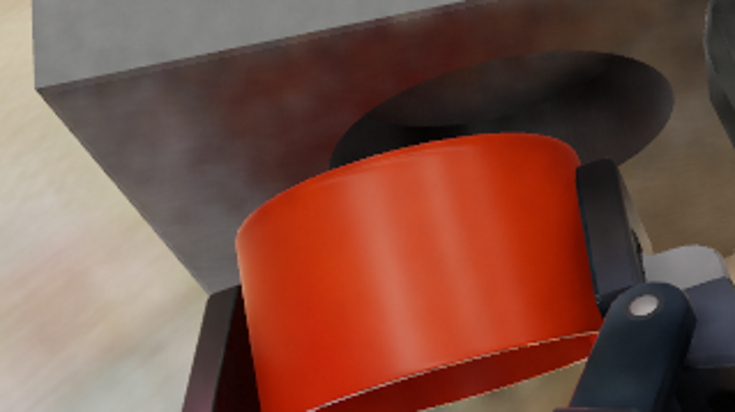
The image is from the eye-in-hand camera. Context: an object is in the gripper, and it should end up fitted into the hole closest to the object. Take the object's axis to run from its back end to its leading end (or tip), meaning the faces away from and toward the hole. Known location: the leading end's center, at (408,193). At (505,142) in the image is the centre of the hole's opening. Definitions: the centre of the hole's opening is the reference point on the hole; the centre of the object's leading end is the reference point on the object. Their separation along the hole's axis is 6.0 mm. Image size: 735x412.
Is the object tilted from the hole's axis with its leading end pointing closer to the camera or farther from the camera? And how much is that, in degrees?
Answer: Closer, 9°
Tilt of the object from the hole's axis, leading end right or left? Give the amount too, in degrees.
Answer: Left, 3°
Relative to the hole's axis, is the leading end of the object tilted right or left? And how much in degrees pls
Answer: Left, 3°
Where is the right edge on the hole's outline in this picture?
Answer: (673,105)
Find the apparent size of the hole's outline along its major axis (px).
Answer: 352 px
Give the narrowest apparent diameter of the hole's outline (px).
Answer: 147 px
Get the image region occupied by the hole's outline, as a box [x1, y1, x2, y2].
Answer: [330, 51, 673, 216]
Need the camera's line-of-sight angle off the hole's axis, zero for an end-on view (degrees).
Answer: 65°
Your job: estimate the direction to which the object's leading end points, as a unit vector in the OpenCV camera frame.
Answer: [-0.27, -0.91, 0.32]
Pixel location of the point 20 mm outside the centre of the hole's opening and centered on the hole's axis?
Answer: (530,246)
